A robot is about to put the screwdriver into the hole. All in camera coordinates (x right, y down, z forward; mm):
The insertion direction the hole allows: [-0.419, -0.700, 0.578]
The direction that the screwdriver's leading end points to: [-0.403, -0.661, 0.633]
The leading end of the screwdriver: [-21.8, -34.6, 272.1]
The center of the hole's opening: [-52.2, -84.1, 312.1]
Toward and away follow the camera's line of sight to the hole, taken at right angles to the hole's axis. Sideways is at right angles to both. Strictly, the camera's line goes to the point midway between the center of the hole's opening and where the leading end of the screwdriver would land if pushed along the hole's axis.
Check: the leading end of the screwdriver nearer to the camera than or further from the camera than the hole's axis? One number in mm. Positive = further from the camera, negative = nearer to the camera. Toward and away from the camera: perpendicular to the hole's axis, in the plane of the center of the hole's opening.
1.0

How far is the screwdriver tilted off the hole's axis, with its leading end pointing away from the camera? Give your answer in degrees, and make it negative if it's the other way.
4

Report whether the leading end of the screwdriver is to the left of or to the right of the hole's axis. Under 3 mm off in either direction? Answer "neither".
neither
